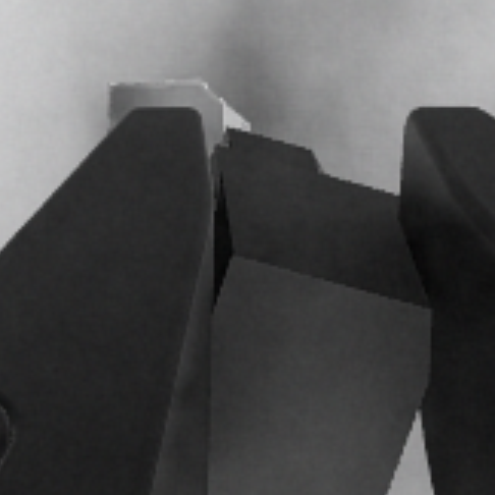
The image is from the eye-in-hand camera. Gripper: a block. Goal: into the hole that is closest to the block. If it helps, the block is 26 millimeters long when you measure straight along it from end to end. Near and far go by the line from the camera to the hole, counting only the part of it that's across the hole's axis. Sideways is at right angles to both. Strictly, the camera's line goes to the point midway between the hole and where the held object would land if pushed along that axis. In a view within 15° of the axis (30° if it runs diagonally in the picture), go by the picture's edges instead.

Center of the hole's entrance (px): (176, 203)
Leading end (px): (246, 253)
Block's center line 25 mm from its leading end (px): (280, 448)
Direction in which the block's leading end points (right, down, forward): [0.01, -0.24, 0.97]
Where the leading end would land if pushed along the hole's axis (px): (220, 200)
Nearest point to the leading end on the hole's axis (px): (198, 257)
